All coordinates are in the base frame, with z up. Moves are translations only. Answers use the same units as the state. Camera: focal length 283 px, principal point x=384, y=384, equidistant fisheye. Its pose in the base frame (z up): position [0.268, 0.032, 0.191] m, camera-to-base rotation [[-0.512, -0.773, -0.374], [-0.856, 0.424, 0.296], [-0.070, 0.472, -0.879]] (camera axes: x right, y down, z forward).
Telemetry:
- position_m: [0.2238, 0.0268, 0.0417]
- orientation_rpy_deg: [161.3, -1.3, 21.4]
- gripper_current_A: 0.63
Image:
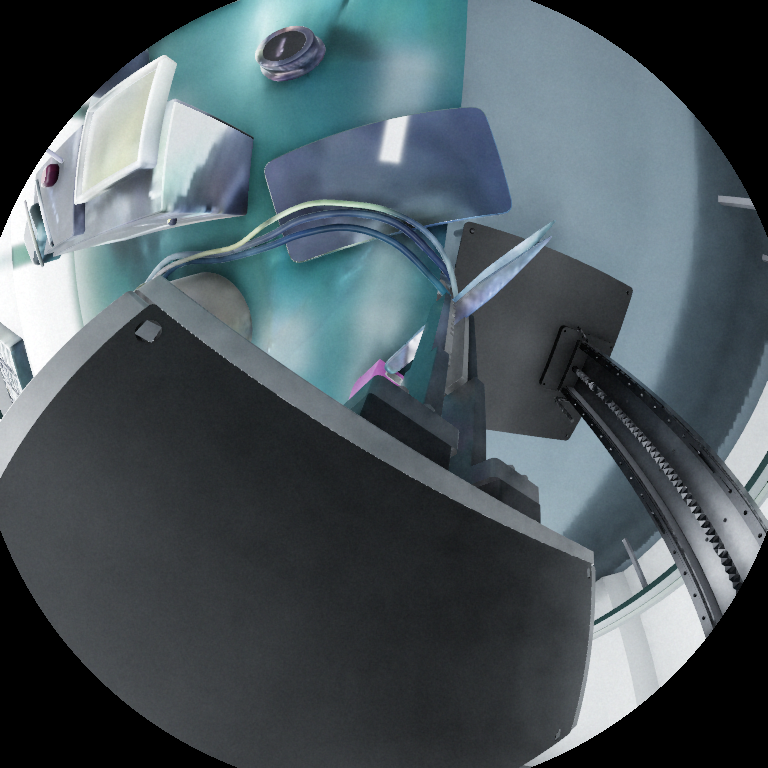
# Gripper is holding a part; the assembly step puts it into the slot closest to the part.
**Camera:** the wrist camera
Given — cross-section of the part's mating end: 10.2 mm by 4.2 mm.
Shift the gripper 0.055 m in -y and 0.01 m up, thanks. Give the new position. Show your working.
Now at [0.2238, 0.0268, 0.0417]
Move by [0.0000, -0.0550, 0.0100]
x: 0.2238 + 0.0000 = 0.2238
y: 0.0268 - 0.0550 = -0.0282
z: 0.0417 + 0.0100 = 0.0517
=> [0.2238, -0.0282, 0.0517]
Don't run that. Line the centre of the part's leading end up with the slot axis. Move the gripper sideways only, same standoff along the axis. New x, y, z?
[0.2178, 0.0243, 0.0416]
